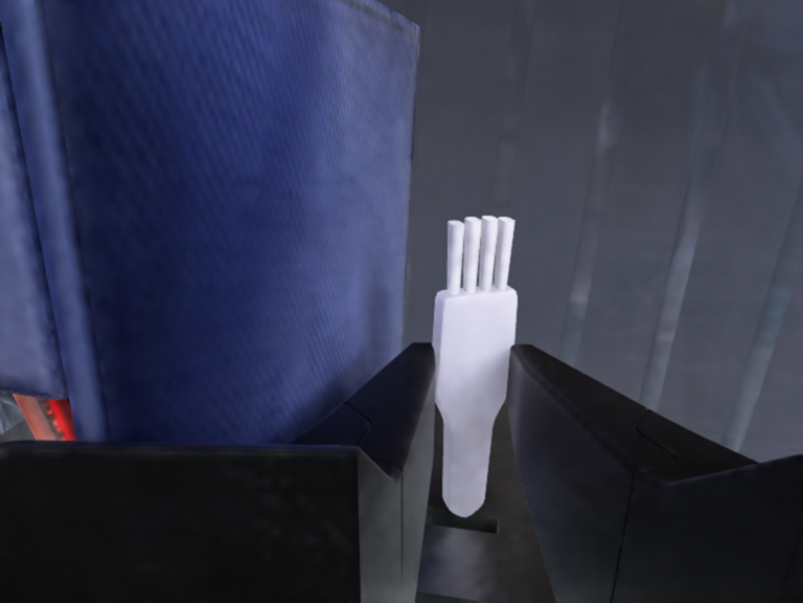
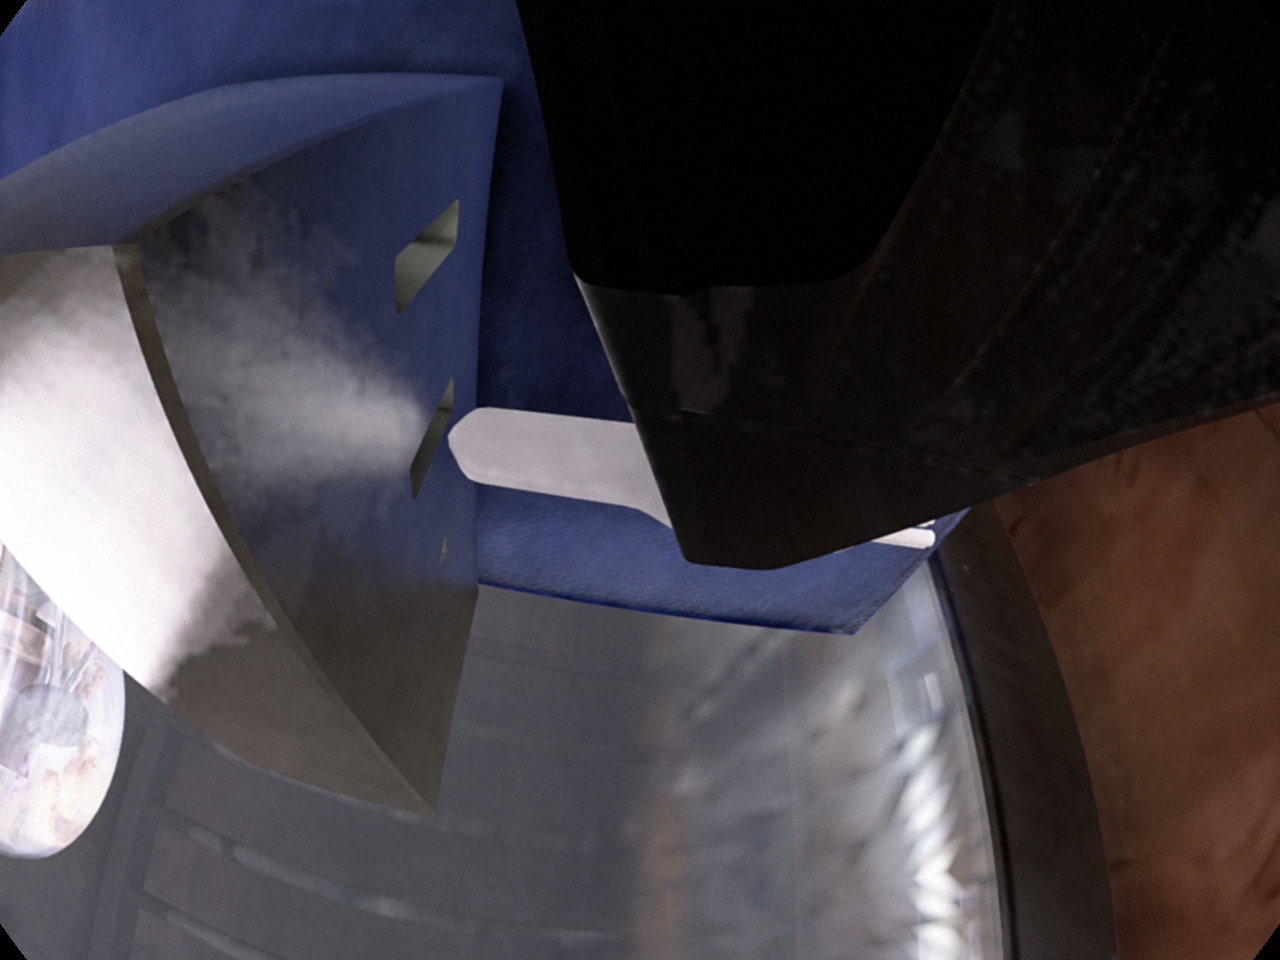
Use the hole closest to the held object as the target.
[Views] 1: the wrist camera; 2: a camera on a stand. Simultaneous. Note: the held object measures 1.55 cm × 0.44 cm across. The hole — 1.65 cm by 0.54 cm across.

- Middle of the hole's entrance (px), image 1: (459, 519)
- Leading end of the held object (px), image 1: (462, 511)
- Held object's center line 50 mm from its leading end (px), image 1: (477, 287)
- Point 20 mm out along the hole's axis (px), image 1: (466, 437)
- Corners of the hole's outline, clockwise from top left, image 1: (422, 505), (499, 516), (498, 534), (418, 523)
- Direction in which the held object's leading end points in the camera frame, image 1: [-0.01, 0.93, 0.38]
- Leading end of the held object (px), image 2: (450, 440)
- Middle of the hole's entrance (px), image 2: (433, 435)
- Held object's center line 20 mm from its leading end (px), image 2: (621, 463)
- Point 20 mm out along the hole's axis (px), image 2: (601, 464)
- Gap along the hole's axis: 2 mm
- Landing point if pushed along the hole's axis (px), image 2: (432, 437)
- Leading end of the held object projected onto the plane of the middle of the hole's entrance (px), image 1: (461, 520)
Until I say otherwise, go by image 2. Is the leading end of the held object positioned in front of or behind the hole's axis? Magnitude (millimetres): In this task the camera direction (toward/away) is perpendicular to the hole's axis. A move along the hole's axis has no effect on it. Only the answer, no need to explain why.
0 mm
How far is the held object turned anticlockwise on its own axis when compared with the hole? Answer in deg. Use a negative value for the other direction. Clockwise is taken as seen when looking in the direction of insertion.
27.0
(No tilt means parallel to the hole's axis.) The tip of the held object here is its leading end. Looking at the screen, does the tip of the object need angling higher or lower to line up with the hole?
Higher
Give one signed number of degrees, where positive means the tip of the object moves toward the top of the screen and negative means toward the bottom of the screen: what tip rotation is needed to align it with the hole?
2.1
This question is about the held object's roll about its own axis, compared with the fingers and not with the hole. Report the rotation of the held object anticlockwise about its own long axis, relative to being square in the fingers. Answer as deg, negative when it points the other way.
19.2
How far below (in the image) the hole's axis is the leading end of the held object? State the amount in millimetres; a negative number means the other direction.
0
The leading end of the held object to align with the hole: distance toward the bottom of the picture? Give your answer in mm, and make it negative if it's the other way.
0
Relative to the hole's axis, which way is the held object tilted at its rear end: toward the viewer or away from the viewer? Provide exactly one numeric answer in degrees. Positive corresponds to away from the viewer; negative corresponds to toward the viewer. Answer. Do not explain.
-0.8
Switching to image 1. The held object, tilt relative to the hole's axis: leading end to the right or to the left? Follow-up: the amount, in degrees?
Right, 0.9°
